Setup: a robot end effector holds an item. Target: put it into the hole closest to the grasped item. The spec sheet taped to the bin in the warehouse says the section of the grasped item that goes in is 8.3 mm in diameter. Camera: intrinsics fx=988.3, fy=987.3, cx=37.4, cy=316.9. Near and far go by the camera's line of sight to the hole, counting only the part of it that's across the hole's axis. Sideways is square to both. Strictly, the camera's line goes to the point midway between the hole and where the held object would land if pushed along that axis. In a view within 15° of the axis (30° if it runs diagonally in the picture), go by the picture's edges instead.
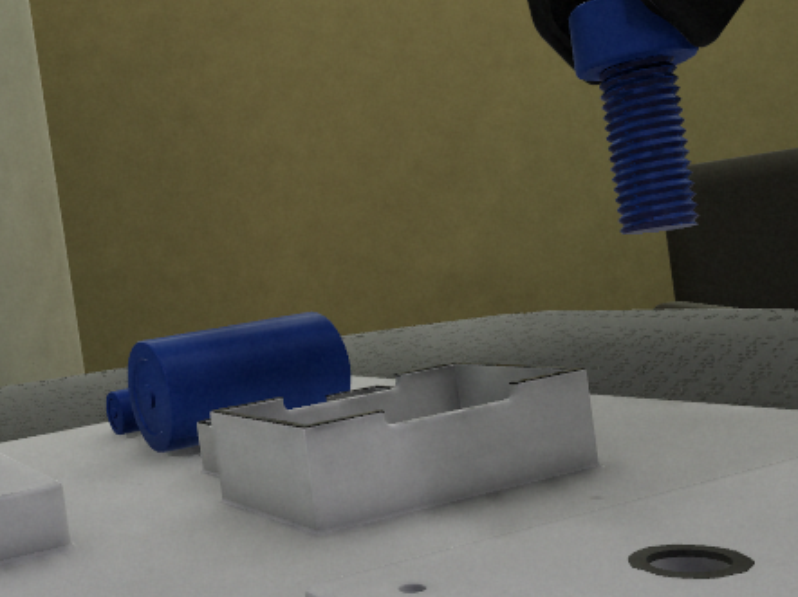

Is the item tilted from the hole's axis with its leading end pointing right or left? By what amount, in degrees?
0 degrees
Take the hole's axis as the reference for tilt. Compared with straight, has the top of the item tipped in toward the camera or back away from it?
It has tipped 6 degrees back away from the camera.
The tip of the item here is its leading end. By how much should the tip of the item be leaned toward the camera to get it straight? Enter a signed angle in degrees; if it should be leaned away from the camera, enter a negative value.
-6°
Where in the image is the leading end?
(659, 229)
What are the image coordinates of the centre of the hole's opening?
(688, 560)
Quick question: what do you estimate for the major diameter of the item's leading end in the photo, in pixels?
80 px
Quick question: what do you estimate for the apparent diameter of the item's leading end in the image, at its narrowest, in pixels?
5 px
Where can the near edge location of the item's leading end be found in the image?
(659, 226)
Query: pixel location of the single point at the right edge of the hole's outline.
(733, 561)
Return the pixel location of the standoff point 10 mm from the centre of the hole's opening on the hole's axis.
(678, 479)
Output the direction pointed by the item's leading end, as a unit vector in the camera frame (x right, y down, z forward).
[0.10, 0.99, -0.06]
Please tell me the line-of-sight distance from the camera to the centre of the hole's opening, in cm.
14.5 cm
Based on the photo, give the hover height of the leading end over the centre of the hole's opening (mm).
40 mm
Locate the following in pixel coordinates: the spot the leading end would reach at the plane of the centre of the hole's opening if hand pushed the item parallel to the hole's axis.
(701, 556)
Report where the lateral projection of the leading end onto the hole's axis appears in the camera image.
(645, 231)
